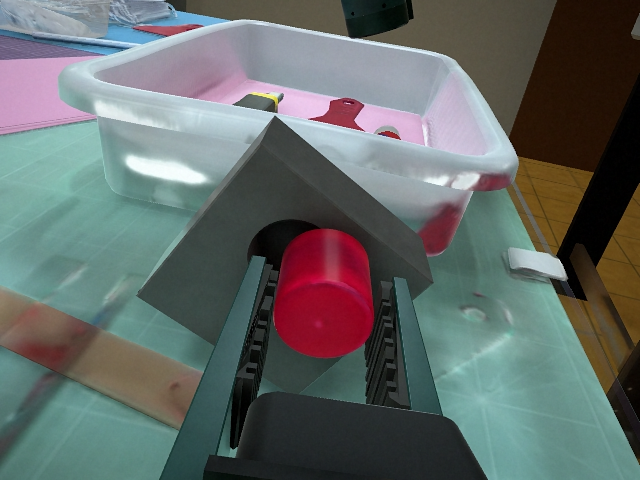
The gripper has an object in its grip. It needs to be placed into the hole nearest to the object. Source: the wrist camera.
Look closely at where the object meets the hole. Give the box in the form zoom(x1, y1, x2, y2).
zoom(190, 80, 460, 350)
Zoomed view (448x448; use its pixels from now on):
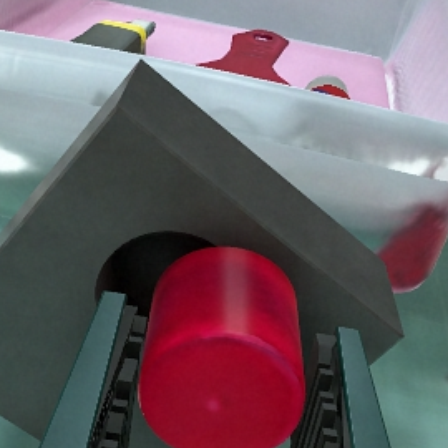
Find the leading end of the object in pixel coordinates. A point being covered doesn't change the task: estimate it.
[224, 306]
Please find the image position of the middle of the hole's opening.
[170, 298]
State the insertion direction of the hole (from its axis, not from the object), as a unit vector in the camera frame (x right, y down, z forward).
[0.06, -0.48, 0.87]
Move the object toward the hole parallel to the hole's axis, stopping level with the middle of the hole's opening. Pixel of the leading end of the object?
[224, 301]
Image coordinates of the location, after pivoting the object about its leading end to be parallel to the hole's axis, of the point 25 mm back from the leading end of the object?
[217, 383]
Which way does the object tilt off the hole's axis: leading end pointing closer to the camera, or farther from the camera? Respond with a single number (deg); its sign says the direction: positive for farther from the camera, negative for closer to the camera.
-3.4
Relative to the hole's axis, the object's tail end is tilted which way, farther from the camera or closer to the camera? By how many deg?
farther, 3.4°
